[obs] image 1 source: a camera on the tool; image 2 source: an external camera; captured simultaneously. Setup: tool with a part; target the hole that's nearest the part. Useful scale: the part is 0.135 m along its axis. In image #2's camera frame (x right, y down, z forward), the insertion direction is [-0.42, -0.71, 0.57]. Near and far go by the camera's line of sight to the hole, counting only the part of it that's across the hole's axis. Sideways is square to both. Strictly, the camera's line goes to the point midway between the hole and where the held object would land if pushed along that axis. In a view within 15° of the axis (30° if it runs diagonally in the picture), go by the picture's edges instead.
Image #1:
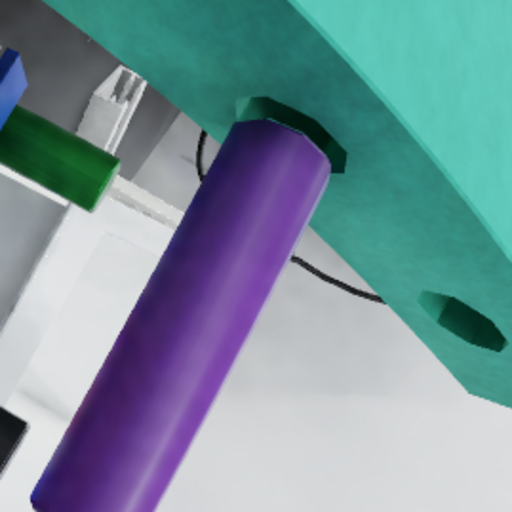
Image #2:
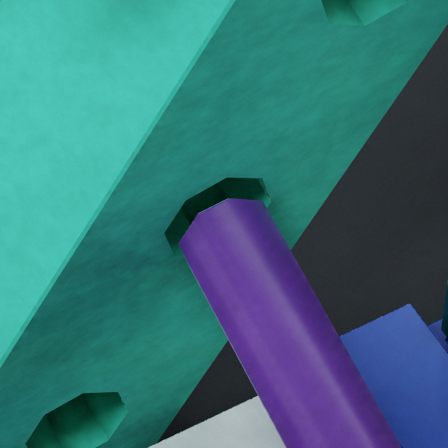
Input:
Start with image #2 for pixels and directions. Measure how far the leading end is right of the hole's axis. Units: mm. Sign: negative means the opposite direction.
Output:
-0.3
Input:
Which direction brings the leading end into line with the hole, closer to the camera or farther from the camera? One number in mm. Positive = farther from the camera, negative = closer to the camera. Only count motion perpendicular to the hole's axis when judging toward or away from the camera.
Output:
0.2
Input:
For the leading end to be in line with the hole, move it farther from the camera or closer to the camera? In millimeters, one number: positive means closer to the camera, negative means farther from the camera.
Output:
-0.2
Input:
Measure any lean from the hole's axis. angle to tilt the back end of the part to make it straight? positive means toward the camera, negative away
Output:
-3.0°
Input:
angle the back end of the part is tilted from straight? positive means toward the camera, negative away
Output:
+3.0°
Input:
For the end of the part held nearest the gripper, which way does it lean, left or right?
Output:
left
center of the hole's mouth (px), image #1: (290, 135)
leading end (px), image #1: (285, 146)
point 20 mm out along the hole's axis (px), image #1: (237, 227)
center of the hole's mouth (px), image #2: (218, 217)
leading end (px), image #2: (221, 226)
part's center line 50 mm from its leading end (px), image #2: (330, 424)
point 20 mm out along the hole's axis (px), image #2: (265, 293)
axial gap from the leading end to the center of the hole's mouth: 2.4 mm
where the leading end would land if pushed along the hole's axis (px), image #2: (216, 217)
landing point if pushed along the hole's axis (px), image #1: (291, 135)
